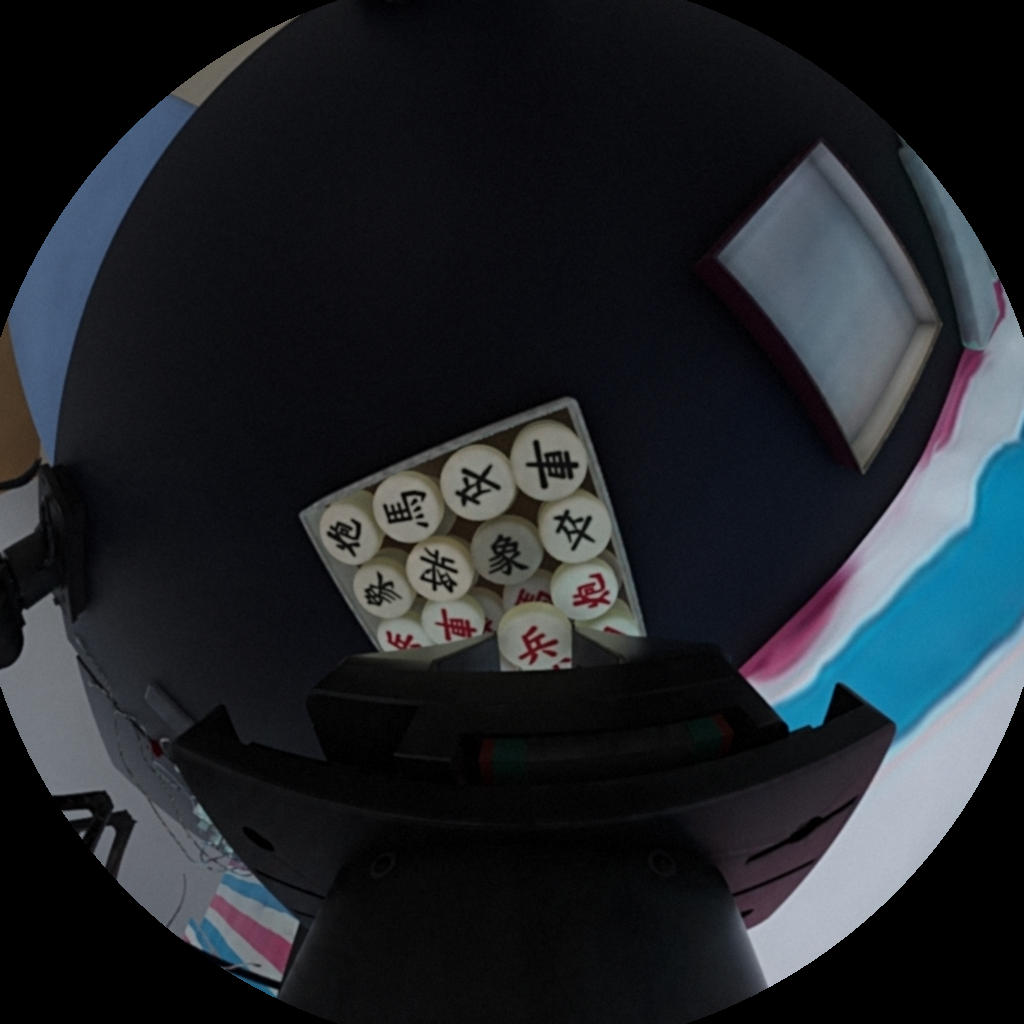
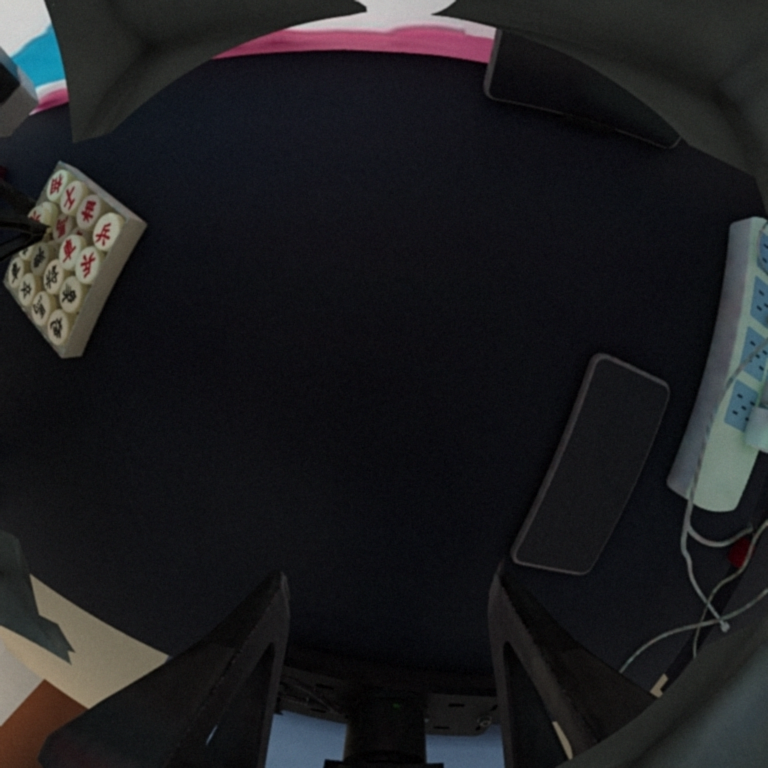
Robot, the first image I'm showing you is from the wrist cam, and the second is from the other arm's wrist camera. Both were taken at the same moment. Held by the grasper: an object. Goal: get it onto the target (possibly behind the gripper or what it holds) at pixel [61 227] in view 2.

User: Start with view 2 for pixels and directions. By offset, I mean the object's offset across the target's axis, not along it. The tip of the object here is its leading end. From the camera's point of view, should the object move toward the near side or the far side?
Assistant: Toward the near side.
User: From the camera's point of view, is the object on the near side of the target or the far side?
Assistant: The far side.
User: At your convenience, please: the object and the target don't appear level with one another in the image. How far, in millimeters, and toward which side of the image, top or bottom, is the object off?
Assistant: Toward the bottom, 2.1 mm
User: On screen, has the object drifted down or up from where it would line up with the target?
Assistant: Down
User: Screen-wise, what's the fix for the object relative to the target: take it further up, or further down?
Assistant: Take it further up on the screen.
